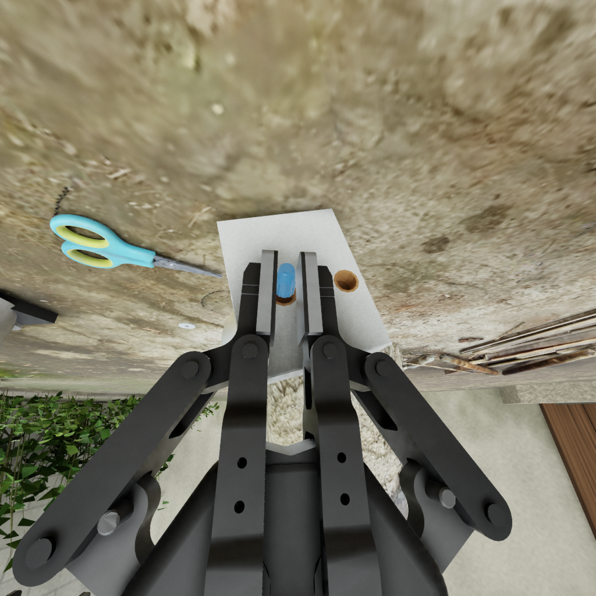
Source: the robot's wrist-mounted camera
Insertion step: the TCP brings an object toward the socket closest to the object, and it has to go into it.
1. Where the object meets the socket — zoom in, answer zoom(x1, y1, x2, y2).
zoom(230, 240, 330, 340)
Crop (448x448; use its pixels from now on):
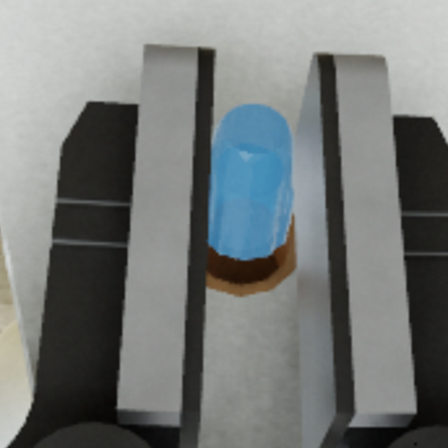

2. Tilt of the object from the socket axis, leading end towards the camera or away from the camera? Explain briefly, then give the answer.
If it were straight, the object would be seen about 28° from end-on
It's seen about 37° from end-on
Its back end leans 37 - 28 = 9° away from the camera, so its leading end points towards the camera
Answer: Towards

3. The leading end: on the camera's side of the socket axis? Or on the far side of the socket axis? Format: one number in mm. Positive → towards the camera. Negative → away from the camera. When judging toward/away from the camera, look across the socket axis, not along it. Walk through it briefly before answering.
Leading end at [243, 223], socket at [240, 239]
Gap along the axis ≈ 2.9 mm
Pushed straight in, it lands at [241, 234]
Its miss has a component of 4.5 px away from the camera
Scale that way ≈ 7.27 px/mm
Offset = 4.5 / 7.27 = 0.6 mm
Answer: -0.6

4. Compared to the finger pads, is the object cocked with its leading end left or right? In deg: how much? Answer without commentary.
1° left
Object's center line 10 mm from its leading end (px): [250, 170]
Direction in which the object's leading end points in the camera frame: [-0.12, 0.57, 0.81]
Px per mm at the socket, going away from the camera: 7.3
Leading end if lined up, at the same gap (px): [242, 228]
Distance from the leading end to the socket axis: 0.6 mm
